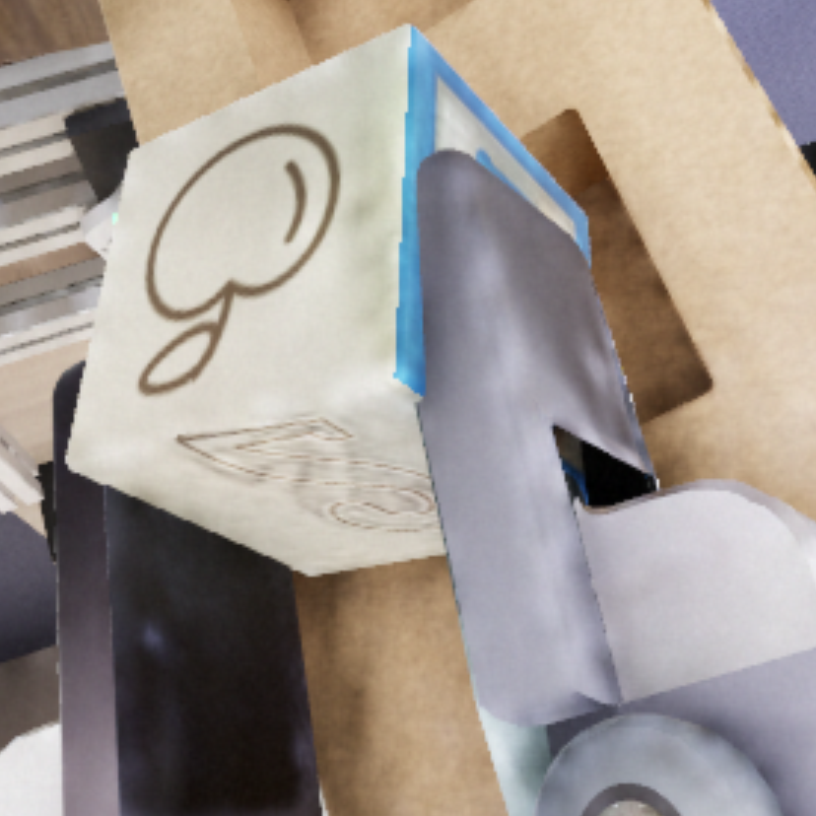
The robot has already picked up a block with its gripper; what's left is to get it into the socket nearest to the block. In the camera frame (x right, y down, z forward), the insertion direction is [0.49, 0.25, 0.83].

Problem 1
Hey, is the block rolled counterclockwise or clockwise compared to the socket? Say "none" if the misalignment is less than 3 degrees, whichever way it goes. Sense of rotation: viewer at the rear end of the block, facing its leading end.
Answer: clockwise
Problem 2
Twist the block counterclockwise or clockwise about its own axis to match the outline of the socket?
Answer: counterclockwise
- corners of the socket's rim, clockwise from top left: (321, 258), (574, 104), (717, 388), (417, 534)
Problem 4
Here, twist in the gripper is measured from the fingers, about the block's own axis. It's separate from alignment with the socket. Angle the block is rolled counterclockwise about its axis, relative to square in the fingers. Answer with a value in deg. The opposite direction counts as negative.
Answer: -10
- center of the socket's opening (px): (497, 316)
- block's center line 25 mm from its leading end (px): (275, 270)
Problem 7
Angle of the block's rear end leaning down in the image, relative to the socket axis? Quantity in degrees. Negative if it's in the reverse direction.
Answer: -10
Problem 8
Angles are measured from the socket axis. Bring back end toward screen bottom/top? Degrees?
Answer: Toward screen bottom, 10°
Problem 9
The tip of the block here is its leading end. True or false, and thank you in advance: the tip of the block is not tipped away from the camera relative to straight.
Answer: True
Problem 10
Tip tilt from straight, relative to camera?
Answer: 12° toward the camera.
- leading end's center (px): (450, 396)
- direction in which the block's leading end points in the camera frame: [0.57, 0.46, 0.68]
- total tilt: 16 degrees
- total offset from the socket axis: 9 mm
